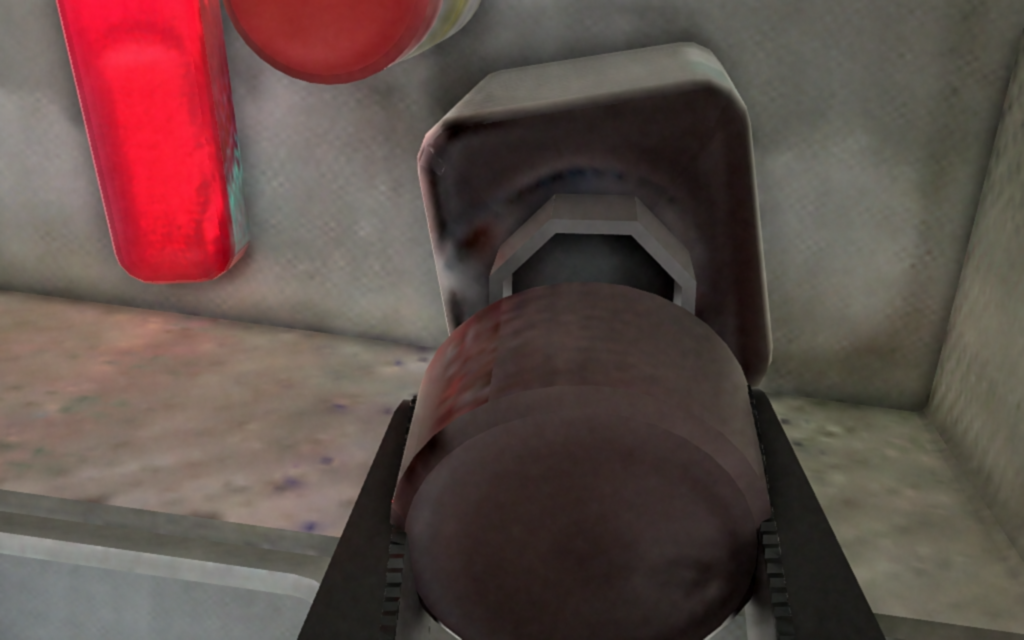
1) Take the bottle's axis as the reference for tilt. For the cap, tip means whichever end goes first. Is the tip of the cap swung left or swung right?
It's swung left.
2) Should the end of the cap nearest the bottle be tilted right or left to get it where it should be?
right
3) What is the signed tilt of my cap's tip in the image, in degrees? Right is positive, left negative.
-2°
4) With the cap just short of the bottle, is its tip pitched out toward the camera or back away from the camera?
Out toward the camera
